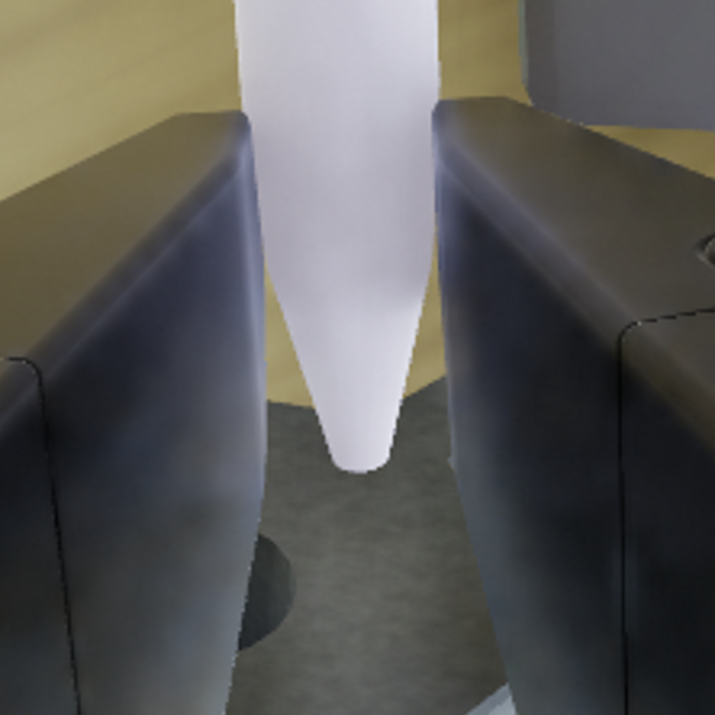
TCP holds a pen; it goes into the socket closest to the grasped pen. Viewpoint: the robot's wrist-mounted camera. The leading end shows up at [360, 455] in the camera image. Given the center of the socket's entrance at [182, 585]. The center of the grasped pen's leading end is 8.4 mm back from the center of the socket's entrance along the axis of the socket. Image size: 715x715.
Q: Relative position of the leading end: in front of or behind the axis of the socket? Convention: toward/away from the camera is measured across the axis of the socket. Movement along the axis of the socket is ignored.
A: behind
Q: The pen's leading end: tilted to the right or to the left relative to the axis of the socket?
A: right
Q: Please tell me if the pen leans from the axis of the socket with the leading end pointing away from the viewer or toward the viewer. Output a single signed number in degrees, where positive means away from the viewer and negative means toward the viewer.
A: -2
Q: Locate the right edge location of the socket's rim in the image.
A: [296, 588]
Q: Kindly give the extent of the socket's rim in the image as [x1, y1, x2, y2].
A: [68, 514, 295, 660]
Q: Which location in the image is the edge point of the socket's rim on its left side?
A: [67, 581]
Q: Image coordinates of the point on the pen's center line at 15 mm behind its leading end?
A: [347, 210]
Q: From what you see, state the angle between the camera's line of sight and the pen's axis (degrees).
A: 55
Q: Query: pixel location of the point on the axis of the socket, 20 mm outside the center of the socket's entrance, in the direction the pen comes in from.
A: [190, 272]
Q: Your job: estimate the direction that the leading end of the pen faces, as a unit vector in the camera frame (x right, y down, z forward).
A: [0.03, 0.92, 0.39]
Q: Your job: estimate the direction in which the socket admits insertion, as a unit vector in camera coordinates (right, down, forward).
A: [-0.06, 0.91, 0.42]
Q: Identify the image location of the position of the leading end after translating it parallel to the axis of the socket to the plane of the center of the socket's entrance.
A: [353, 582]
